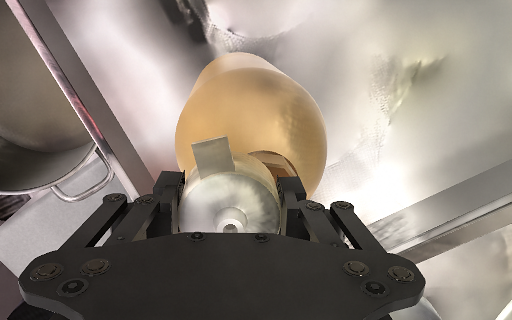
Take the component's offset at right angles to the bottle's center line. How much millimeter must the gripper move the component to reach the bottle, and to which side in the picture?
14 mm to the right
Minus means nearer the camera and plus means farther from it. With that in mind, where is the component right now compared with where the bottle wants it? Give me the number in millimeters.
-5 mm
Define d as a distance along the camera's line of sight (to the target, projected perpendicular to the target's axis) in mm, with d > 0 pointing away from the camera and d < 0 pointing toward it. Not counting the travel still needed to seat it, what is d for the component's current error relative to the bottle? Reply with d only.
-5
